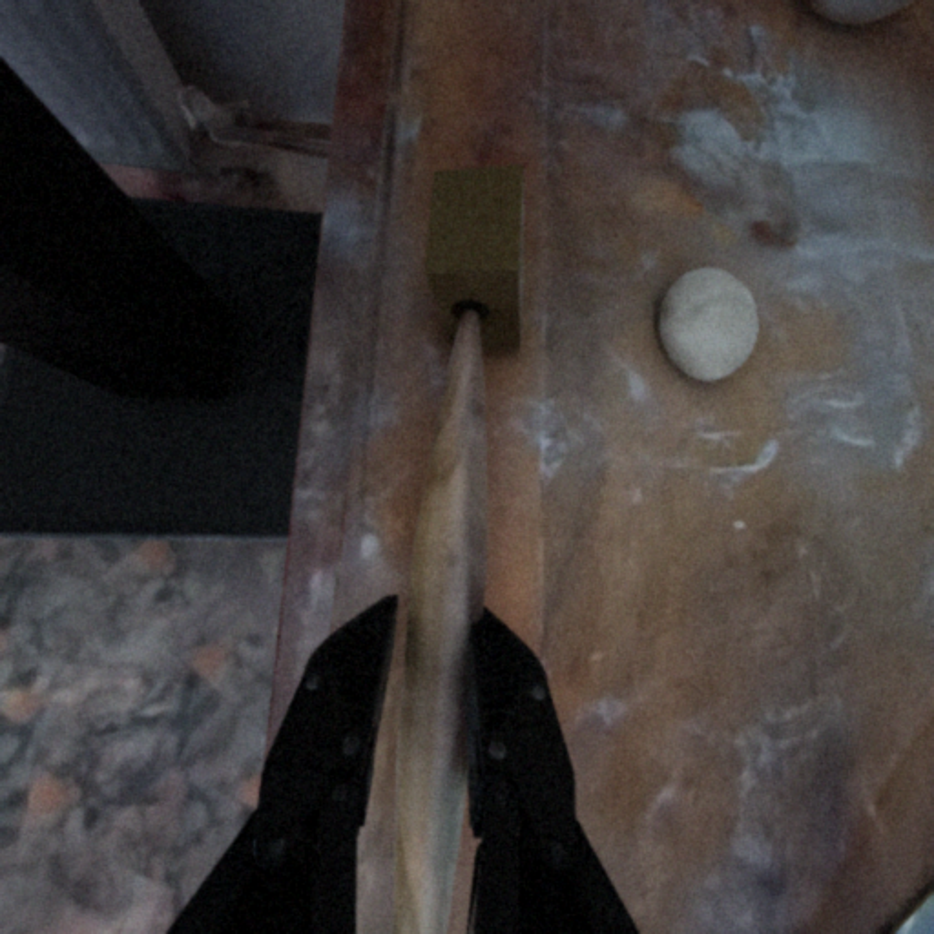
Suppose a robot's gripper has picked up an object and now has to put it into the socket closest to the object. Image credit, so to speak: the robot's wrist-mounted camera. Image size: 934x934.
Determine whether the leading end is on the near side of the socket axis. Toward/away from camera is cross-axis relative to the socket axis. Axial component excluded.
yes

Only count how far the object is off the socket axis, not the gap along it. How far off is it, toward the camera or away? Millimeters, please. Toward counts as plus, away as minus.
+2.6 mm

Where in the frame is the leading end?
(470, 312)

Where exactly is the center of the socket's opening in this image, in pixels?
(470, 311)

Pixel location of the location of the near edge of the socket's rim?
(471, 299)

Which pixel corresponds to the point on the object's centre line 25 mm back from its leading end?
(466, 356)

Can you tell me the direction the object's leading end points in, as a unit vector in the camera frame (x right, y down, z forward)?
[0.07, -0.97, 0.23]

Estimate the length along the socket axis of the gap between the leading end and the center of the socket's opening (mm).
2.0 mm

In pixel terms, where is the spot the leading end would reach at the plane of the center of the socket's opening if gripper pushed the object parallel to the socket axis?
(470, 309)

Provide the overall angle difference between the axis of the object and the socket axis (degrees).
3.2°

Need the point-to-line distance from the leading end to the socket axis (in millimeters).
2.6 mm
